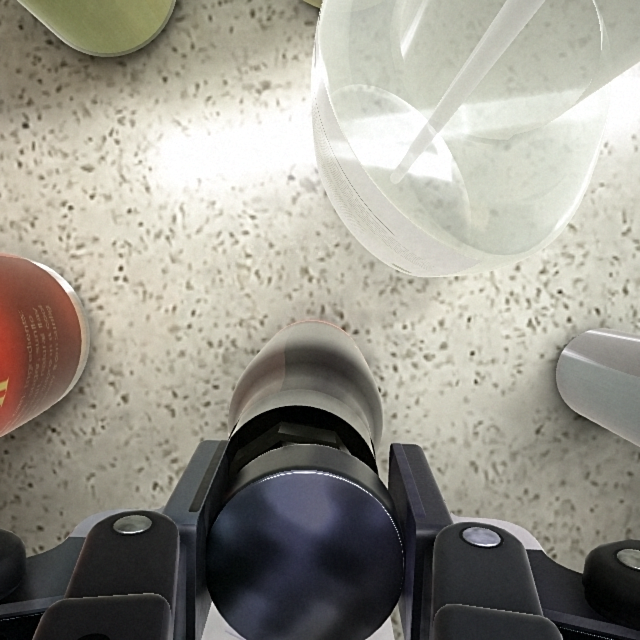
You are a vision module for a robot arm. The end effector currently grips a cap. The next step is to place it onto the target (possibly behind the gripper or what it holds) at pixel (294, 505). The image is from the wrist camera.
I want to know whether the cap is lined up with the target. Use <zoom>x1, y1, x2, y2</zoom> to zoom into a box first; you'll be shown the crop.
<zoom>160, 310, 490, 640</zoom>
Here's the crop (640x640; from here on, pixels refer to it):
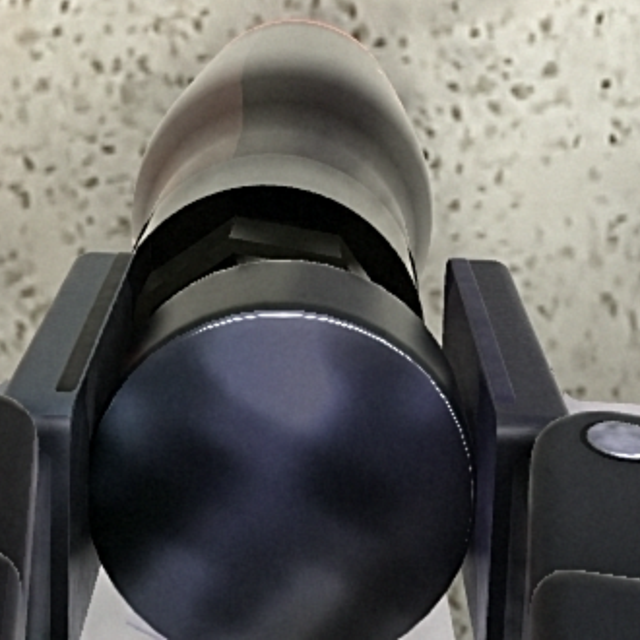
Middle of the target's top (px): [261, 378]
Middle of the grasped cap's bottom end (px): [285, 427]
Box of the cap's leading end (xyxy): [108, 256, 463, 592]
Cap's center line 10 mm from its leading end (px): [281, 483]
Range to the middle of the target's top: 12.0 cm
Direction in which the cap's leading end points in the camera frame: [0.01, -0.13, 0.99]
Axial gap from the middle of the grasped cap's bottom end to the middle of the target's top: 2.9 mm
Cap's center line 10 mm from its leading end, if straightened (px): [281, 475]
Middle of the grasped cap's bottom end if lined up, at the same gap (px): [259, 390]
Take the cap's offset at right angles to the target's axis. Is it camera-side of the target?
No.
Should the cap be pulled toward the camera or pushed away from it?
pulled
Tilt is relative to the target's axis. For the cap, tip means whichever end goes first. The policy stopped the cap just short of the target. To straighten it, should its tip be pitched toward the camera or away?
Its tip should be pitched away from the camera.
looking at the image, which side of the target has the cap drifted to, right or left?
right
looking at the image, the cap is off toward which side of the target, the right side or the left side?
the right side
